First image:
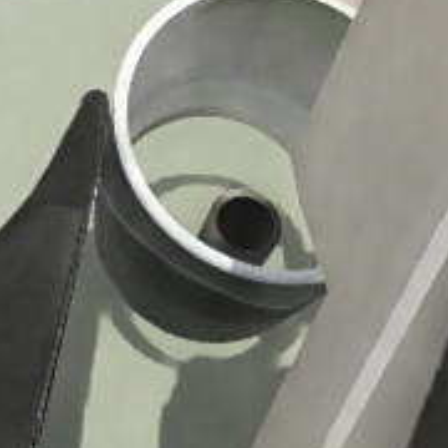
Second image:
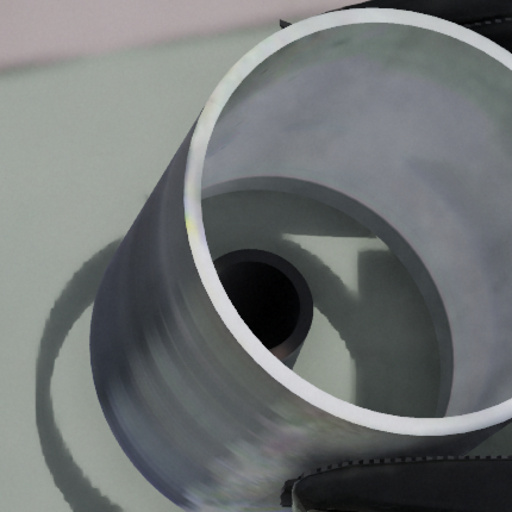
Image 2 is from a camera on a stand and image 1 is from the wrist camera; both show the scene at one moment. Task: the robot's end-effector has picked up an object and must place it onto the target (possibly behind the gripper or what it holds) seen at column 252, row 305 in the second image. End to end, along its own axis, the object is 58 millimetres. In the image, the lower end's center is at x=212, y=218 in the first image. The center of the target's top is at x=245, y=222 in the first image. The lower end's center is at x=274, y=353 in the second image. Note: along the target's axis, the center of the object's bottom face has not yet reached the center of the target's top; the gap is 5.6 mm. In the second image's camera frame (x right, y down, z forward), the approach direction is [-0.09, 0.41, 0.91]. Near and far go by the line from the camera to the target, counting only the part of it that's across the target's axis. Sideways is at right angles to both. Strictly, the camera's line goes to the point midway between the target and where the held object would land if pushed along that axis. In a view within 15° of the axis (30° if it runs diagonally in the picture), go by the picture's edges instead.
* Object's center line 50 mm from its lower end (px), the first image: x=267, y=134
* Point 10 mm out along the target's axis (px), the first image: x=256, y=203
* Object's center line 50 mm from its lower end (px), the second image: x=384, y=235
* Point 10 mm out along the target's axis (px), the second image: x=260, y=282
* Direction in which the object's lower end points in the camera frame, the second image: [-0.23, 0.38, 0.90]
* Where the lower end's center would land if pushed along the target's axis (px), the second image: x=269, y=365
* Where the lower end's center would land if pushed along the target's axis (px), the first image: x=207, y=228
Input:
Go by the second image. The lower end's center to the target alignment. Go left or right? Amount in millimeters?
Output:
Left, 5 mm
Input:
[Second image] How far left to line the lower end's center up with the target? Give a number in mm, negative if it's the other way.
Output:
5
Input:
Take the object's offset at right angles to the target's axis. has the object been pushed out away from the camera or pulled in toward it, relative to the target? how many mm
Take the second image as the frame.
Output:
pulled in toward the camera, 8 mm
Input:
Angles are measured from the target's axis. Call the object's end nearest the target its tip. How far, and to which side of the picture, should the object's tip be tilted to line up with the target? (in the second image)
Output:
8° to the right
